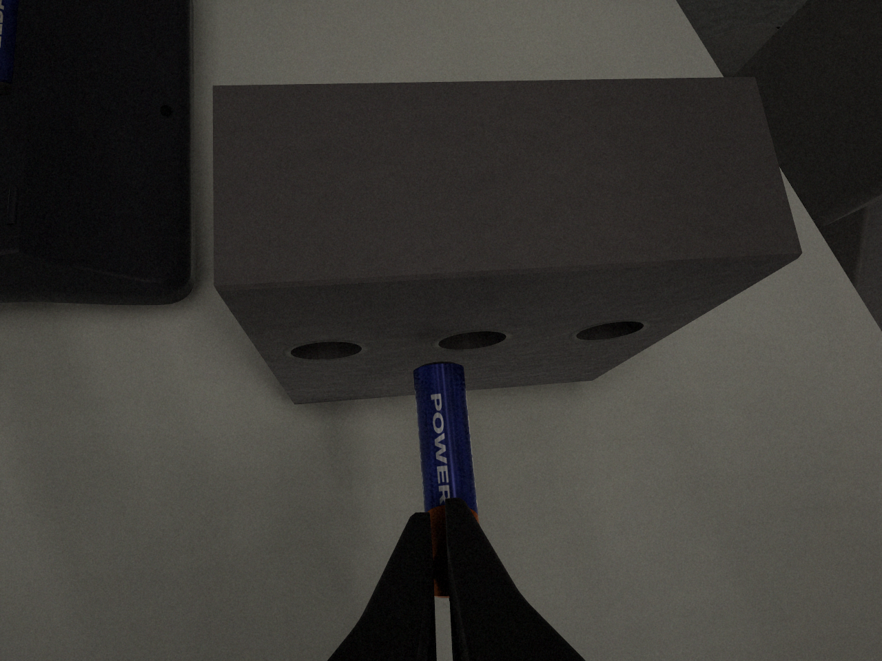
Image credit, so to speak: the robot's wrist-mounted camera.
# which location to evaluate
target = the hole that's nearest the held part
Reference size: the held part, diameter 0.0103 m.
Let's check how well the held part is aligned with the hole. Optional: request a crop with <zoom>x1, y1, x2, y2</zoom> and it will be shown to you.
<zoom>280, 270, 530, 520</zoom>
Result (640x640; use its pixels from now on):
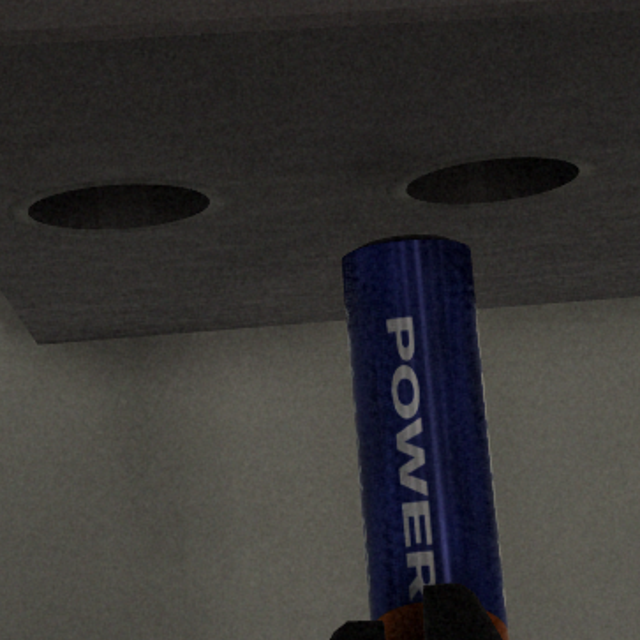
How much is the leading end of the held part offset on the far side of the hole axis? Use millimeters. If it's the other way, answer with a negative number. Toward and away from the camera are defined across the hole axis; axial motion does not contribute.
-7
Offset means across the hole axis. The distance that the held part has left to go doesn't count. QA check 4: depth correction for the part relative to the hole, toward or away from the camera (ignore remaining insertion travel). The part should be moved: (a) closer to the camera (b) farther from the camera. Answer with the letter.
b
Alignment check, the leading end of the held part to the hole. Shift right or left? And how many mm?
right, 8 mm
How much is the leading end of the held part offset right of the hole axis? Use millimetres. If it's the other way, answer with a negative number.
-8
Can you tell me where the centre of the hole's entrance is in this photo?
[492, 181]
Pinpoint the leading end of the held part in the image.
[405, 245]
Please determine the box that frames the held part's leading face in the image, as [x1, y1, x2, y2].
[341, 229, 469, 260]
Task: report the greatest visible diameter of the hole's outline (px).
174 px
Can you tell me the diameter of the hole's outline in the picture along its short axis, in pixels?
42 px
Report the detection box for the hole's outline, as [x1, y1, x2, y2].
[406, 157, 579, 203]
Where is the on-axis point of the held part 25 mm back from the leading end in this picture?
[434, 567]
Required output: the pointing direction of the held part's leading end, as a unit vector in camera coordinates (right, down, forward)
[-0.09, -0.96, 0.27]
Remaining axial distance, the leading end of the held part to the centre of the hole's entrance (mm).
6 mm
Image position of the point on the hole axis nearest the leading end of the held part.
[500, 253]
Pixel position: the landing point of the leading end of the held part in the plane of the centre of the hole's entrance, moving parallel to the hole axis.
[397, 169]
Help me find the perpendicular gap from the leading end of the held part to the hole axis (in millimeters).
11 mm
